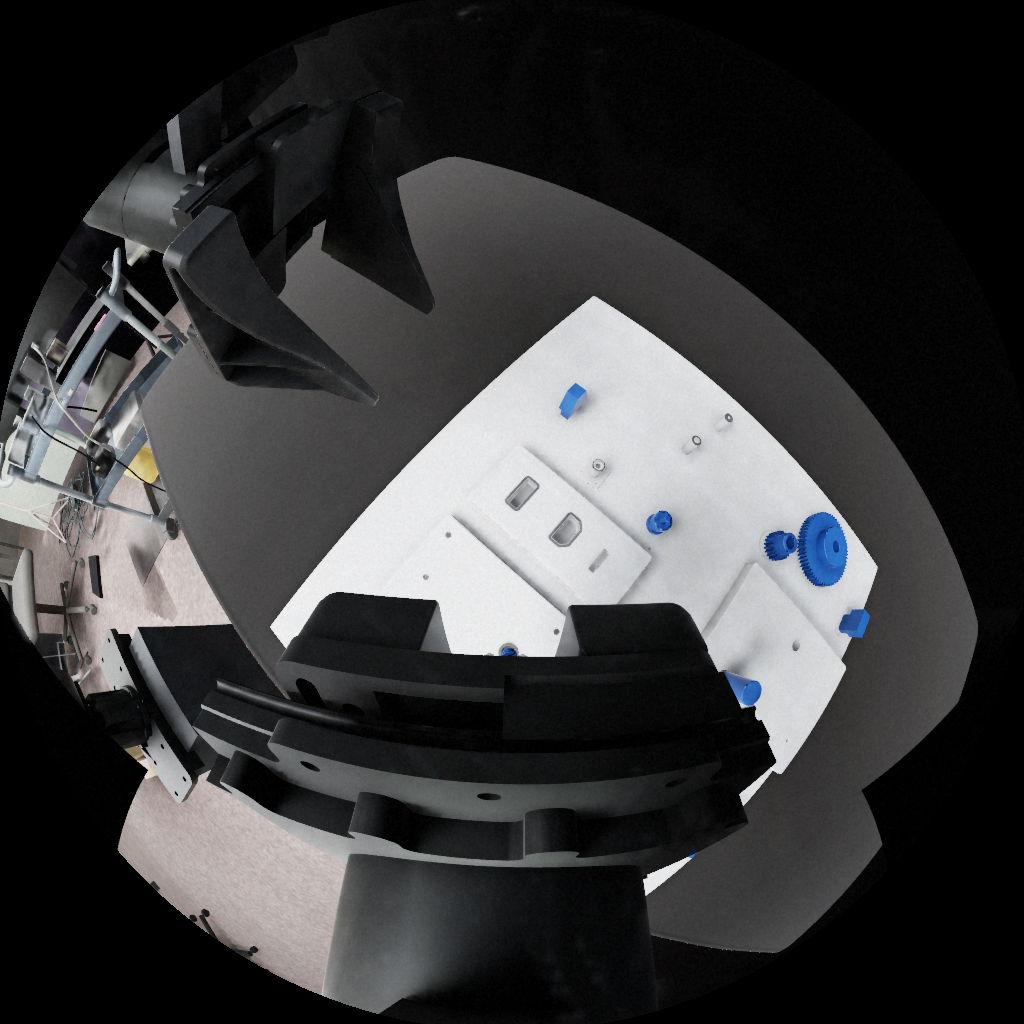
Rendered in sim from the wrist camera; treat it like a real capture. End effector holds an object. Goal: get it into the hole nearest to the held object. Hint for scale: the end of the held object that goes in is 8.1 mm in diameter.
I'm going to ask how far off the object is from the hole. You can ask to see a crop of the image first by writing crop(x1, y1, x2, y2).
crop(450, 600, 550, 700)
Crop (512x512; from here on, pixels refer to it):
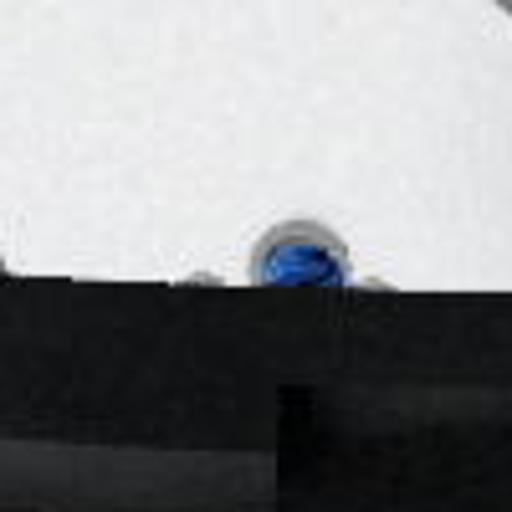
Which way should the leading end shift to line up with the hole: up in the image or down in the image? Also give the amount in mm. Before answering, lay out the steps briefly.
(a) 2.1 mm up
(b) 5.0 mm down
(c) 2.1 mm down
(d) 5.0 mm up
Leading end at [304, 280], hole at [299, 270]
Gap along the axis ≈ 34.0 mm
Pushed straight in, it lands at [309, 230]
Its miss has a component of 40.3 px up in the image
Scale that way ≈ 8.11 px/mm
Offset = 40.3 / 8.11 = 5.0 mm
Answer: b
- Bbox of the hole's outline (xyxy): [262, 234, 336, 305]
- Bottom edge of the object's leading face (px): [304, 318]
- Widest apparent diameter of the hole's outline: 74 px
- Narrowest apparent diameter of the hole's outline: 71 px
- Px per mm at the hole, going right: 8.4
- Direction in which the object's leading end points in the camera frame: [0.06, 0.09, 0.99]
